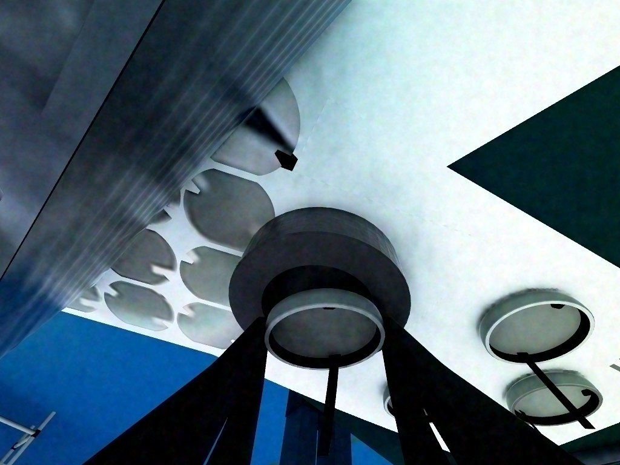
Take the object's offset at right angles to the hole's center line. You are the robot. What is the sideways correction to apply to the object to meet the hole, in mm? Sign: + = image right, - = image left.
-3.1 mm

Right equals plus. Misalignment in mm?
3.1 mm

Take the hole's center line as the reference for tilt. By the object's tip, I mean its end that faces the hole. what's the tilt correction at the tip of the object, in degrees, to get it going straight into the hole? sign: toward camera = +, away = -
-7°

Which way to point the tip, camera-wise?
Away from the camera.

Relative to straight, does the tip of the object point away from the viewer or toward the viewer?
toward

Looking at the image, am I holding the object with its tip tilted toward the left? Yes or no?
Yes

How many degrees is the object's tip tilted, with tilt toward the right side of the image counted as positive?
-6°
